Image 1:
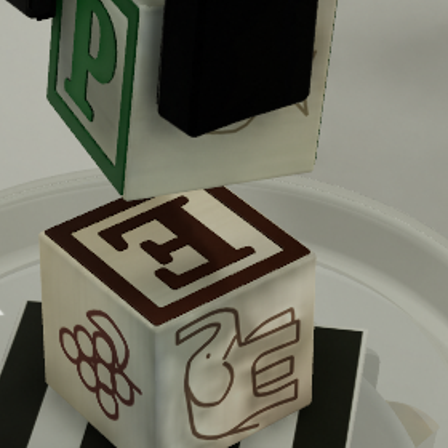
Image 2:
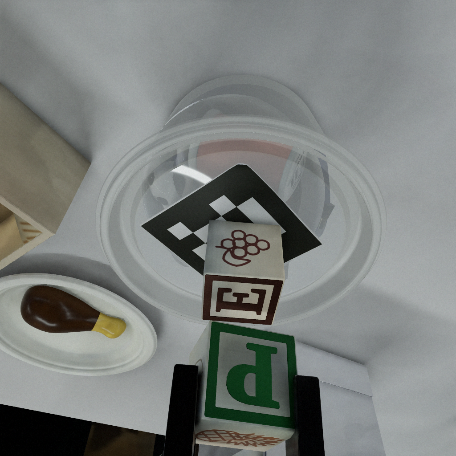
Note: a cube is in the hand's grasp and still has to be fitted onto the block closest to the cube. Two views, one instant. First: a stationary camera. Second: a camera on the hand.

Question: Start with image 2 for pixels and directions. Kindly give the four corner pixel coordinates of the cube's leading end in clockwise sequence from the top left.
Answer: (210, 318), (296, 334), (263, 366), (189, 353)
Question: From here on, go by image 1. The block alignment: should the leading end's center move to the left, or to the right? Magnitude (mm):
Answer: 0 mm
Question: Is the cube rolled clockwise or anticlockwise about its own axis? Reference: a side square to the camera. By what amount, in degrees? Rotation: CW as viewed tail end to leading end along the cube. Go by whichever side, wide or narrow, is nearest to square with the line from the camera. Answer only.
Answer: 26.8 deg anticlockwise
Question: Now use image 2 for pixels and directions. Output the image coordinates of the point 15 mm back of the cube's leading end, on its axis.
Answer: (238, 388)
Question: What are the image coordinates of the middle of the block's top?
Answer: (240, 301)
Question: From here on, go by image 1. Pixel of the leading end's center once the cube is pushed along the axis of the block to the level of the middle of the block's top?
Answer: (179, 239)
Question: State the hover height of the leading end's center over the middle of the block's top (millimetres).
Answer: 18
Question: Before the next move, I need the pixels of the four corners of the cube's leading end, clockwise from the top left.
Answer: (43, 101), (228, 76), (316, 173), (122, 204)
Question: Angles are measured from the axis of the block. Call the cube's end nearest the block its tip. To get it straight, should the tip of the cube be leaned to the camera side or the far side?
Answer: Lean it 4.2° to the far side.
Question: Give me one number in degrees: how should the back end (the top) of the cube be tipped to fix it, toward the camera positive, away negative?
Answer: +4.2°
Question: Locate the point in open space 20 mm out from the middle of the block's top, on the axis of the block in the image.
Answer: (176, 127)
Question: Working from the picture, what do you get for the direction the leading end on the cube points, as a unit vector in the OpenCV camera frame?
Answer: [-0.13, 0.88, 0.45]
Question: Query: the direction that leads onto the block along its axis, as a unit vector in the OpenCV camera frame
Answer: [-0.04, 0.85, 0.53]
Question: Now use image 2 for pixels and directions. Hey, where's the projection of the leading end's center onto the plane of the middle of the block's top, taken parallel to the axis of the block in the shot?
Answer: (240, 302)
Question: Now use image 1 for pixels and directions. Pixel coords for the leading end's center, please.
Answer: (178, 136)
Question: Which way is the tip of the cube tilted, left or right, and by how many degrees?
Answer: Left, 5.4 degrees
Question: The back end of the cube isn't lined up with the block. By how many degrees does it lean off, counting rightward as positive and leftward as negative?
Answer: +5.4°
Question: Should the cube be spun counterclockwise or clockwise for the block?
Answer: Counterclockwise
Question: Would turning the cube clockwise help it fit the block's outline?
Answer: No.
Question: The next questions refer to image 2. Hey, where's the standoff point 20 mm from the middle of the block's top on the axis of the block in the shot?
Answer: (239, 348)
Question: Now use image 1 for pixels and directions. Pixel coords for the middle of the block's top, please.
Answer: (177, 240)
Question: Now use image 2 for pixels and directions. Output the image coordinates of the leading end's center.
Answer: (239, 344)
